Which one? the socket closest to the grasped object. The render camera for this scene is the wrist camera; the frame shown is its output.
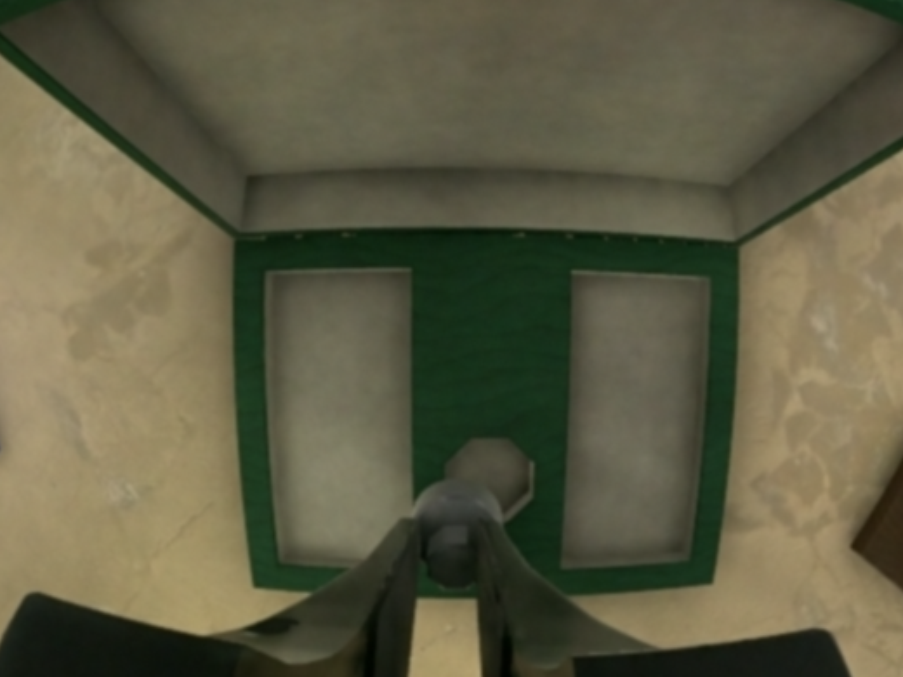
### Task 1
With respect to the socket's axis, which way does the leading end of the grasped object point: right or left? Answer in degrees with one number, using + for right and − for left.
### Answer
1
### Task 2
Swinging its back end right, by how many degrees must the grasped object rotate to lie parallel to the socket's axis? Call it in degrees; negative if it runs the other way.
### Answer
1
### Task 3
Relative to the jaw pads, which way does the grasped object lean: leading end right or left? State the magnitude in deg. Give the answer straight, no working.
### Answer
left, 1 degree
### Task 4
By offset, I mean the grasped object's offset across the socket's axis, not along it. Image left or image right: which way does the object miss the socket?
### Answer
Image left
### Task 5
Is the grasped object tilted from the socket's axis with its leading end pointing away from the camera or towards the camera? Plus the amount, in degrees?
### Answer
towards, 7 degrees
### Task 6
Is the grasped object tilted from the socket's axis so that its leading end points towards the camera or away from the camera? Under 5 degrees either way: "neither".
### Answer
towards
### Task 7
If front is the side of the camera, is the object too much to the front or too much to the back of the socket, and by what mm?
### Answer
Too much to the back, 3.5 mm.
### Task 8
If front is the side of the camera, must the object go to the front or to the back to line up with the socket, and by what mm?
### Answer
To the front, 3.5 mm.
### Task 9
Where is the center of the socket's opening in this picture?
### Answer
(489, 482)
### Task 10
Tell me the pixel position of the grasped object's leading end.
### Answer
(457, 517)
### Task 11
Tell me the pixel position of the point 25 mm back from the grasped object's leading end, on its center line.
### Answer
(455, 563)
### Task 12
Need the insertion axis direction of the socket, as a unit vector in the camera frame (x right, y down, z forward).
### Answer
[-0.02, -0.11, 0.99]
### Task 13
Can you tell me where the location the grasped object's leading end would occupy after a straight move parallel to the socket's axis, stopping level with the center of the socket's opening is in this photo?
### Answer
(457, 494)
